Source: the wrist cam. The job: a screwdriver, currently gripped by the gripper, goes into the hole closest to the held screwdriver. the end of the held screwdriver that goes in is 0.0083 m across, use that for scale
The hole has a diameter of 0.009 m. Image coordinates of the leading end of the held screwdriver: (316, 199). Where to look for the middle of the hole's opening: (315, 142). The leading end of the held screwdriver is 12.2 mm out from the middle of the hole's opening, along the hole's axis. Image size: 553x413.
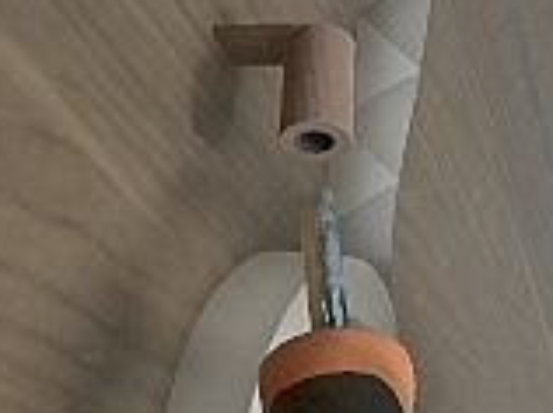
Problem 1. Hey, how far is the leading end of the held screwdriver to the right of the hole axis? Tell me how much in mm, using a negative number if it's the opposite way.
1
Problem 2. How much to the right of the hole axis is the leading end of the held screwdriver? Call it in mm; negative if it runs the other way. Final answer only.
1
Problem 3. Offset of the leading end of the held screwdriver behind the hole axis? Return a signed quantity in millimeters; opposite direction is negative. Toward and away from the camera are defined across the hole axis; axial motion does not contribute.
7
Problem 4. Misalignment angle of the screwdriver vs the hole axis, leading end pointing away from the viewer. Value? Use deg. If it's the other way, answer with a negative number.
12
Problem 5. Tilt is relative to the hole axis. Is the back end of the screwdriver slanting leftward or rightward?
It slants rightward.
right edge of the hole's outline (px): (334, 142)
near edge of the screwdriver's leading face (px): (316, 186)
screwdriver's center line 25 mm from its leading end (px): (324, 279)
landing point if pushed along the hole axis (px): (317, 157)
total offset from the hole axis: 7 mm
